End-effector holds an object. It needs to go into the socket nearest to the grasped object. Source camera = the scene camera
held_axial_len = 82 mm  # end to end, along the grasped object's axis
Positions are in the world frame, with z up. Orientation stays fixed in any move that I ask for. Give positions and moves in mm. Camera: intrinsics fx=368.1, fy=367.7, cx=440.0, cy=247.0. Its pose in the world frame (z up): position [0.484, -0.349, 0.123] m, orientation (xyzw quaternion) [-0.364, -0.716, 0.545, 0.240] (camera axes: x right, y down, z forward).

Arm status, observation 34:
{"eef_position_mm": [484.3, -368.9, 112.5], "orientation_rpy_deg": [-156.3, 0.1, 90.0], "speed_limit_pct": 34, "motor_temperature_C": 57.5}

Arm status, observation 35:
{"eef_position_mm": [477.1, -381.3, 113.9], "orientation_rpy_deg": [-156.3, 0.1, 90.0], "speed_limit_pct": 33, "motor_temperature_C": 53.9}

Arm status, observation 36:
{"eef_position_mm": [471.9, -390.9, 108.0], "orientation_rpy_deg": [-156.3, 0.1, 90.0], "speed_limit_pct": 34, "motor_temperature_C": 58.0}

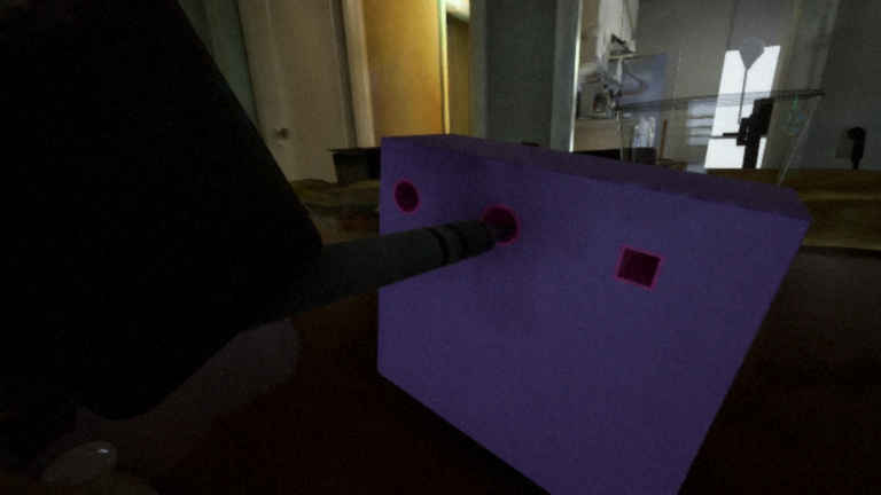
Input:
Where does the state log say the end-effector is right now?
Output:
[471.9, -390.9, 108.0]
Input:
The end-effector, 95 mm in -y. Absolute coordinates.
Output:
[471.9, -485.9, 108.0]
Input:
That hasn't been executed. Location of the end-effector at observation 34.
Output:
[484.3, -368.9, 112.5]
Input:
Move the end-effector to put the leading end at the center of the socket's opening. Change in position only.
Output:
[-0.6, -2.3, 0.7]
